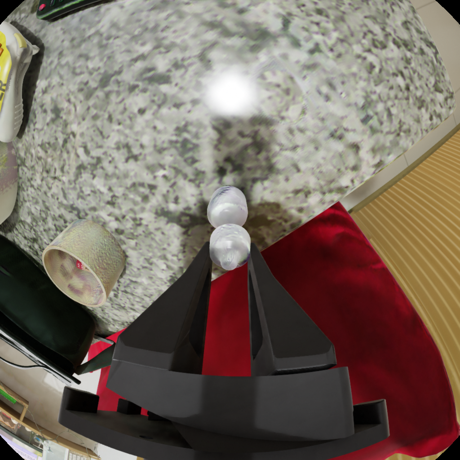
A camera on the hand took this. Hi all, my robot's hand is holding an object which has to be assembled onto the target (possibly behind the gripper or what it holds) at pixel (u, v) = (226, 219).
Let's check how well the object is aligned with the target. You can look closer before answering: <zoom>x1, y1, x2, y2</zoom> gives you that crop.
<zoom>170, 180, 270, 280</zoom>
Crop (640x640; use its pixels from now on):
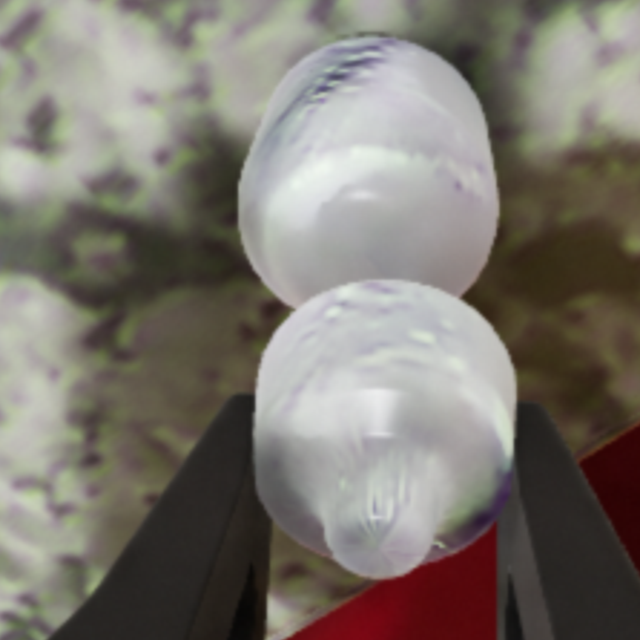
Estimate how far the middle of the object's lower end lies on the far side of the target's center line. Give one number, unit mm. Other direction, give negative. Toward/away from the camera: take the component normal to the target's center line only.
-2.4
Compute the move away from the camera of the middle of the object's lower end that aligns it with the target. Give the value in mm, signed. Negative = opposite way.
2.4
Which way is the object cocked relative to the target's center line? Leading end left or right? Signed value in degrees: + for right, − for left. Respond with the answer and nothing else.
0
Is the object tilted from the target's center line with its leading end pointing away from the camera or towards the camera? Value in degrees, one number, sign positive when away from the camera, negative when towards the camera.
-3
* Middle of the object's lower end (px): [387, 381]
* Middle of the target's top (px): [363, 253]
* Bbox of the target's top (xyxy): [284, 182, 442, 320]
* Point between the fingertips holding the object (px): [386, 441]
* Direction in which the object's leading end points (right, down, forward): [0.03, -0.58, 0.81]
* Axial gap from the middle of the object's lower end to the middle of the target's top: 26.8 mm
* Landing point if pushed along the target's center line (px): [396, 236]
